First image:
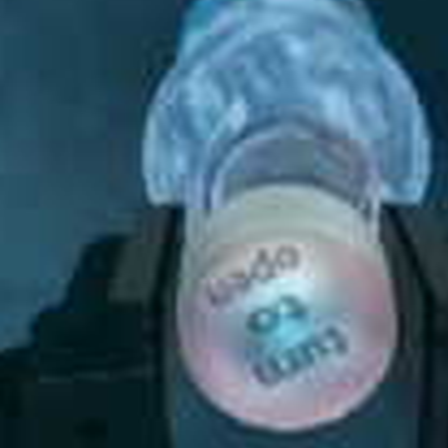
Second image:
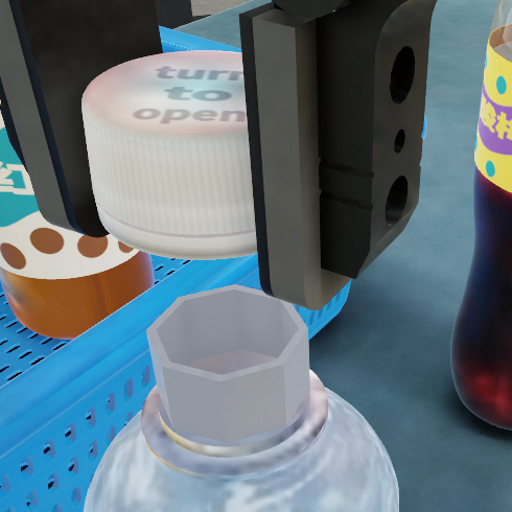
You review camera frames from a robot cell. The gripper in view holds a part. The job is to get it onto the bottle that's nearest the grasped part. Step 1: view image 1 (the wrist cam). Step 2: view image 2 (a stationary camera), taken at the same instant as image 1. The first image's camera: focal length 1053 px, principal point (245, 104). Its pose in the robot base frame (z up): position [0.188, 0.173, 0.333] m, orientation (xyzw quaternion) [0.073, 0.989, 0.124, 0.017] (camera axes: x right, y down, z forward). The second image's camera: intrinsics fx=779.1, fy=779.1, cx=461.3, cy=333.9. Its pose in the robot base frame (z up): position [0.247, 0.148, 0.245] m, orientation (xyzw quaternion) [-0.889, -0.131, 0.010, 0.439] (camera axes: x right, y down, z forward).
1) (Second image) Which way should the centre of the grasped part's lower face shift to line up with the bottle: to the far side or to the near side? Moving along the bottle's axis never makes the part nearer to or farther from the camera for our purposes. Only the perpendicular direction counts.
far side
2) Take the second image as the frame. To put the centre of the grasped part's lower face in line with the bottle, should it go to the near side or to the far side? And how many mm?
far side, 2.7 mm
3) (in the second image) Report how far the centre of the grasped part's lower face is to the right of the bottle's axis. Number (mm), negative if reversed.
+0.4
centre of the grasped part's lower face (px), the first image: (283, 283)
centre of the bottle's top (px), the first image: (292, 232)
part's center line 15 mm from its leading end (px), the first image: (287, 328)
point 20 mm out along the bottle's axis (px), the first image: (295, 280)
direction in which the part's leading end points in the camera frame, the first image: [0.00, -0.23, 0.97]
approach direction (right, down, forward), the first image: [0.02, -0.25, 0.97]
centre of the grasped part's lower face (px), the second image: (216, 201)
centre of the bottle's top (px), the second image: (228, 329)
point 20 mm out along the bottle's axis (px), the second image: (216, 223)
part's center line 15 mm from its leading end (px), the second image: (203, 99)
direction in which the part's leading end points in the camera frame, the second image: [-0.08, 0.78, 0.62]
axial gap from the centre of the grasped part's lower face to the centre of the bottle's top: 25.2 mm
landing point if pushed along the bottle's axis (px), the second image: (231, 339)
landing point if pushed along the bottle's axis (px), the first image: (280, 222)
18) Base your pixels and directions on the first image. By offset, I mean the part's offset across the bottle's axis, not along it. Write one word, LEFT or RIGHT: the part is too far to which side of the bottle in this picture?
LEFT
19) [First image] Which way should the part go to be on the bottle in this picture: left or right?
right
